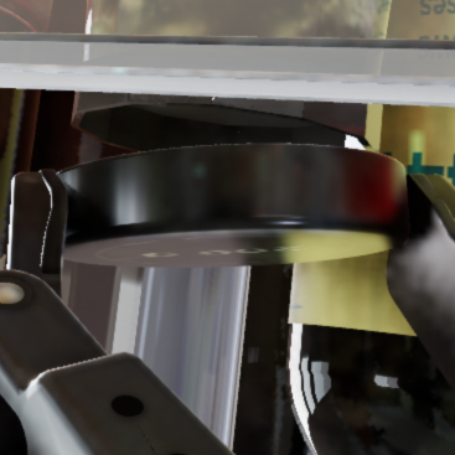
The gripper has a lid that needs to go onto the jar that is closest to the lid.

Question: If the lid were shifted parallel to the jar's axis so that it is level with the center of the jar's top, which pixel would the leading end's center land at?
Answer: [223, 137]

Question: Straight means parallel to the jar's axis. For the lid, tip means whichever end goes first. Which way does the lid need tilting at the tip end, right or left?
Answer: Right

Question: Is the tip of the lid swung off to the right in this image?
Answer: No.

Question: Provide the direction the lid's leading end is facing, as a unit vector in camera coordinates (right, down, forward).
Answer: [-0.01, -0.97, 0.24]

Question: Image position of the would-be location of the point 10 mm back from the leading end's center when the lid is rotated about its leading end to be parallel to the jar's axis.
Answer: [210, 239]

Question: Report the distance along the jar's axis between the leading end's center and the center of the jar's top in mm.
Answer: 7.4 mm

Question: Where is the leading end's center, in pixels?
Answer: [218, 180]

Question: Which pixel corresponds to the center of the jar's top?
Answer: [218, 141]

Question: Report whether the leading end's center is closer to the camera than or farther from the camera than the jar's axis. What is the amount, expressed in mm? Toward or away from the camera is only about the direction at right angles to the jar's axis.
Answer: closer, 4.3 mm

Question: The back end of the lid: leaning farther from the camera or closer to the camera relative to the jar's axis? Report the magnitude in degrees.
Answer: closer, 1°

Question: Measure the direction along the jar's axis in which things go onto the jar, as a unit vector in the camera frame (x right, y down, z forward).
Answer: [0.16, -0.97, 0.19]

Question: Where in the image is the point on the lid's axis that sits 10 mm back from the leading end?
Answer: [221, 239]
